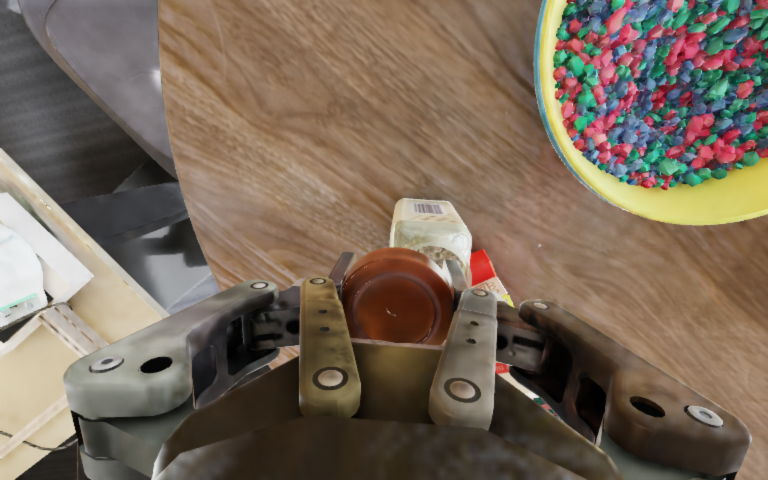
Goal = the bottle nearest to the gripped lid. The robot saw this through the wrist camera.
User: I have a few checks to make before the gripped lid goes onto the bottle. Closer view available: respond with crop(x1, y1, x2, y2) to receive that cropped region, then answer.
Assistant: crop(290, 160, 570, 440)
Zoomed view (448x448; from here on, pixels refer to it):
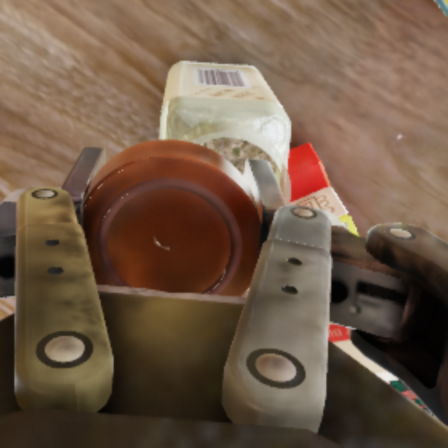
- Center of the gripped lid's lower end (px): (169,222)
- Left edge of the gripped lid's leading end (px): (82,225)
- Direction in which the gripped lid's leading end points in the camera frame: [0.05, -0.29, 0.95]
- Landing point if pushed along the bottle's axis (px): (172,185)
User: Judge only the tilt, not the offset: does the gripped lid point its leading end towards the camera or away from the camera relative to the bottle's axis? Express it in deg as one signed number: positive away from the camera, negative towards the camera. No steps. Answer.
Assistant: -1
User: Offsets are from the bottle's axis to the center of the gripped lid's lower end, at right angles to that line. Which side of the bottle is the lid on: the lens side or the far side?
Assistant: the lens side
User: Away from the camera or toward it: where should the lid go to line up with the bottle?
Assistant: Away from it
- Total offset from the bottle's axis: 15.9 mm
